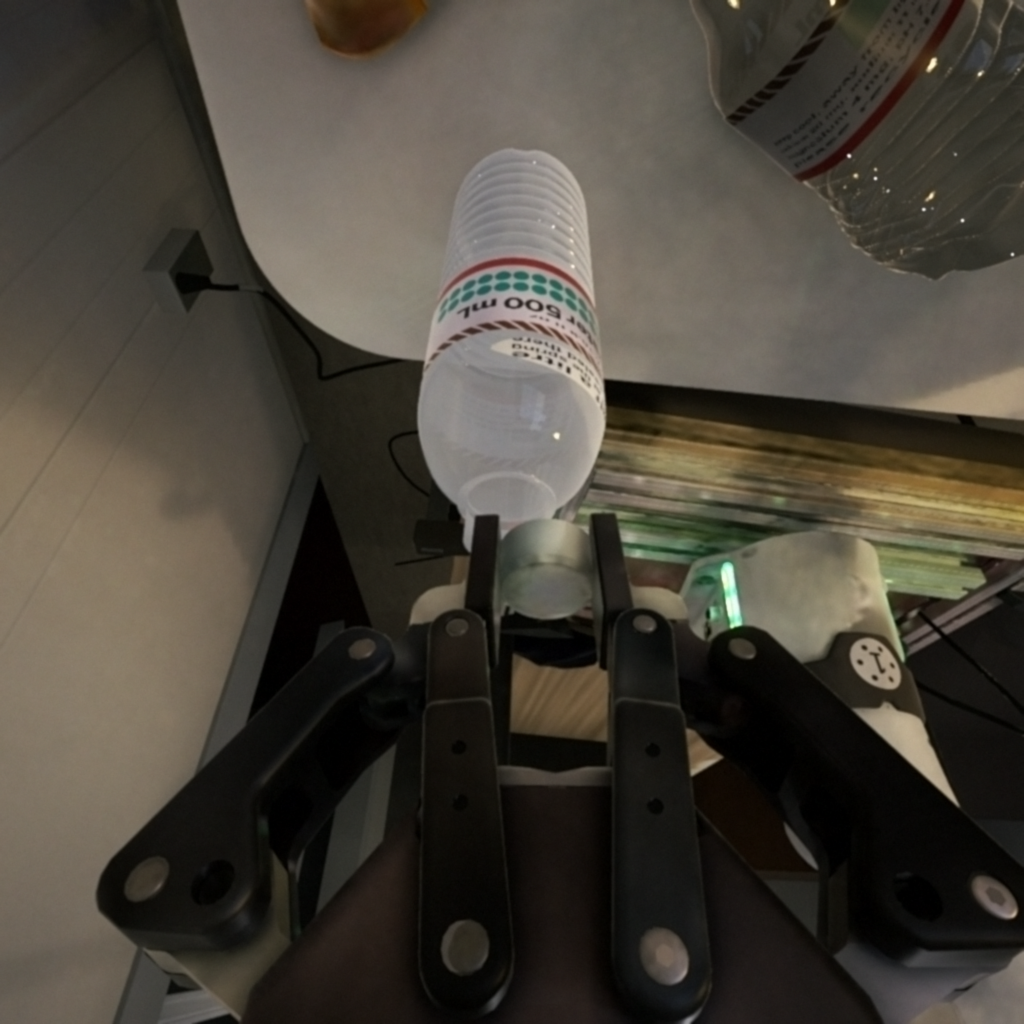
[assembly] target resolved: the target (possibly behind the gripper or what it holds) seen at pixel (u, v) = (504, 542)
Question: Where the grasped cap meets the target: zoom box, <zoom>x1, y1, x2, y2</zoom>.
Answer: <zoom>320, 410, 650, 740</zoom>
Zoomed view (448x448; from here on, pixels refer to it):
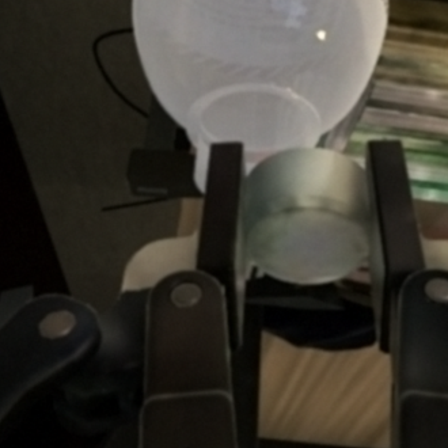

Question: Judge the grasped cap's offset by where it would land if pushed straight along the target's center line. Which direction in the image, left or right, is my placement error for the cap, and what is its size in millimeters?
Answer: Right, 12.1 mm

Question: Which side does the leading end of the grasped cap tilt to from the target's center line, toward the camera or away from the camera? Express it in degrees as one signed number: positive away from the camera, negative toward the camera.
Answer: 9

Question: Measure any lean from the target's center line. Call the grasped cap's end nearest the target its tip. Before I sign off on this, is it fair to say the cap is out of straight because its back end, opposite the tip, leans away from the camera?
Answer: No
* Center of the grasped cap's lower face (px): (308, 193)
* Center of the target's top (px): (251, 179)
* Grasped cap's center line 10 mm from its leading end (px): (307, 231)
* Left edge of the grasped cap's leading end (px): (242, 191)
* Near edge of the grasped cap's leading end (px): (310, 147)
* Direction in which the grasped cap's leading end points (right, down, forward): [0.04, -0.70, 0.72]
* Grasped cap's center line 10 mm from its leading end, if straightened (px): (308, 235)
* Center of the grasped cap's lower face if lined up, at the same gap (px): (250, 194)
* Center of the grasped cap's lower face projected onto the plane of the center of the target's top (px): (307, 179)
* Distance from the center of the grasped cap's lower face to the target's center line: 12.1 mm
